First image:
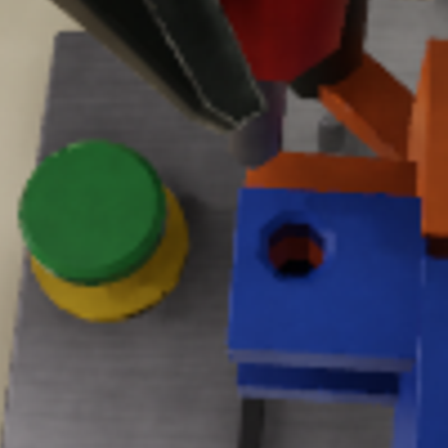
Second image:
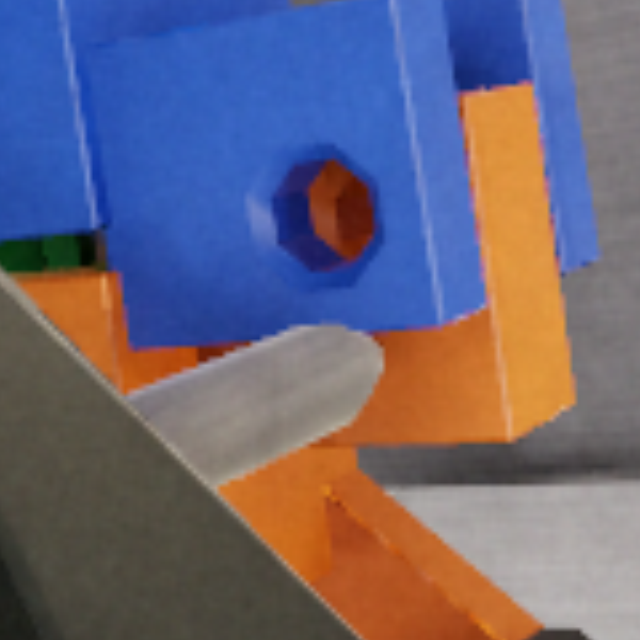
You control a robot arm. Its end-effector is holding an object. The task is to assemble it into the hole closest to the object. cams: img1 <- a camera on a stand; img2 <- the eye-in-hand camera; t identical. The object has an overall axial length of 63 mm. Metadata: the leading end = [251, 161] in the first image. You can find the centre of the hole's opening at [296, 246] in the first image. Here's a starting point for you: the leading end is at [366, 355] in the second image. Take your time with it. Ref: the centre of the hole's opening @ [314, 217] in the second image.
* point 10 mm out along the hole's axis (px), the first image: [295, 218]
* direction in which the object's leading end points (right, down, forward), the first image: [0.03, 0.22, 0.98]
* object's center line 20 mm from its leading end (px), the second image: [185, 435]
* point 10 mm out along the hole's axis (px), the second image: [243, 237]
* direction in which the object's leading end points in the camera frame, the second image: [0.61, -0.14, 0.78]
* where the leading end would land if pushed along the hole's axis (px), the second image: [415, 334]
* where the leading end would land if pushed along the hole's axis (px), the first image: [254, 184]

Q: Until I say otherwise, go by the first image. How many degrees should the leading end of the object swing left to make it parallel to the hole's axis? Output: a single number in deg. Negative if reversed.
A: -4

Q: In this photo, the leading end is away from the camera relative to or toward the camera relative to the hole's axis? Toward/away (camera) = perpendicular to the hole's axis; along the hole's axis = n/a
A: away

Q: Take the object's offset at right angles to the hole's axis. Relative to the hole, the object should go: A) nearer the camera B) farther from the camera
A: A

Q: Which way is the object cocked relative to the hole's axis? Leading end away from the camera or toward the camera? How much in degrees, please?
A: toward, 1 degree
